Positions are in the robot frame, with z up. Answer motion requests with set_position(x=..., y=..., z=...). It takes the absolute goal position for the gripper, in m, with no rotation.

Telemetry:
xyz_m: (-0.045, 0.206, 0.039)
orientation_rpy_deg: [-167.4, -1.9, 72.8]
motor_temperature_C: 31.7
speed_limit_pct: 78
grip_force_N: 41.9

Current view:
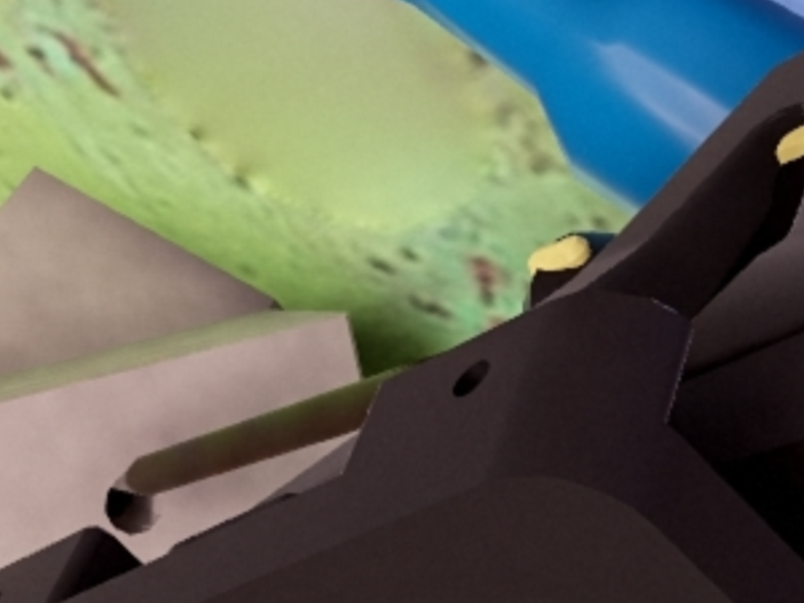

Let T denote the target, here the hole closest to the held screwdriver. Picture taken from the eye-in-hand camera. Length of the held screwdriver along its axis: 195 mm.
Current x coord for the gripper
-0.045
